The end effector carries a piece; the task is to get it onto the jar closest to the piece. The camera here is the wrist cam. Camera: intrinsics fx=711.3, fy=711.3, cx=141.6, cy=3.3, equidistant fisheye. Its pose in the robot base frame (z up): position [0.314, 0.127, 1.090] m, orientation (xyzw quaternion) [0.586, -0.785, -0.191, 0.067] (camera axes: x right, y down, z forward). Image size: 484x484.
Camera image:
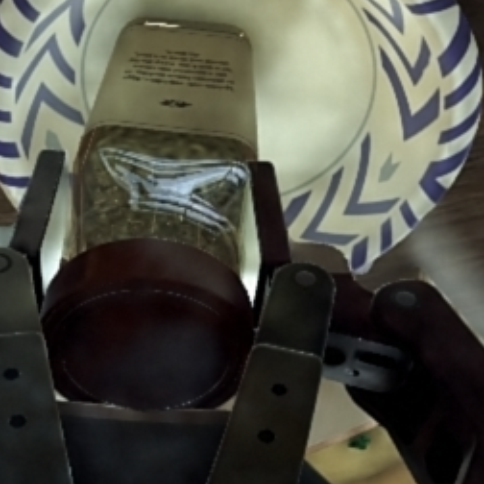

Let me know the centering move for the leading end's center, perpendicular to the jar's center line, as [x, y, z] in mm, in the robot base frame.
[-0.4, 0.4, 0.0]
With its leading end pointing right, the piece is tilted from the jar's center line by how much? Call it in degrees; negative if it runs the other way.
-4
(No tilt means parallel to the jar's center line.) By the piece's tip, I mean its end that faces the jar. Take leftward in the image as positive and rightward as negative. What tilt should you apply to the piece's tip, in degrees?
-4°
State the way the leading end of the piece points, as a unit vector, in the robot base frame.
[-0.04, 0.09, -1.00]
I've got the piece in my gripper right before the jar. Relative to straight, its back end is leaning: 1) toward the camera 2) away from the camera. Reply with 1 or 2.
1
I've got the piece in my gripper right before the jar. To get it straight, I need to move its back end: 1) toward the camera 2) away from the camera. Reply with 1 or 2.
2
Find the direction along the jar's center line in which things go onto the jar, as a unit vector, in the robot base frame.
[0.00, 0.00, -1.00]
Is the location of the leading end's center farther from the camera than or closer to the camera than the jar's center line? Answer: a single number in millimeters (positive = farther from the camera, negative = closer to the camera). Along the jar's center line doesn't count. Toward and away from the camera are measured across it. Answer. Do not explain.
0
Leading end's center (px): [147, 317]
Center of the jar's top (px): [149, 297]
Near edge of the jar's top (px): [159, 233]
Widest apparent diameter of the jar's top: 175 px
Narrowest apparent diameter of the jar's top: 118 px
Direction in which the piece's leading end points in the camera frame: [0.05, -0.32, 0.95]
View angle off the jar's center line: 46°
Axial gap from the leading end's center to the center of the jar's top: 6 mm
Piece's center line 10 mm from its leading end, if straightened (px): [141, 353]
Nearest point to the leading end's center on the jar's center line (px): [145, 318]
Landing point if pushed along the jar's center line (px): [150, 296]
